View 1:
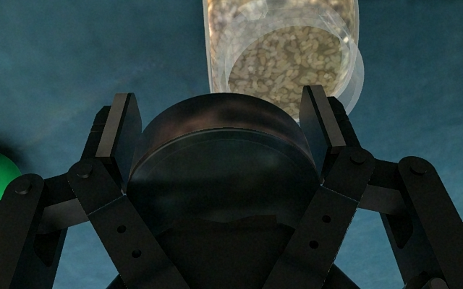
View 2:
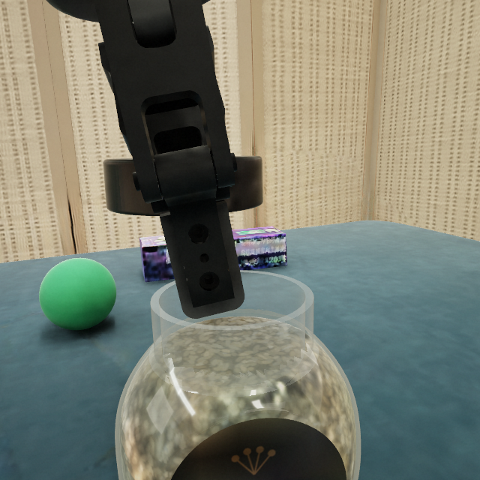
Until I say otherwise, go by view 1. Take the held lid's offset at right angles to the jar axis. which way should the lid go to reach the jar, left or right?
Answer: right
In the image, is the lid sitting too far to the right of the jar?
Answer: No
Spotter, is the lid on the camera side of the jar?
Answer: No
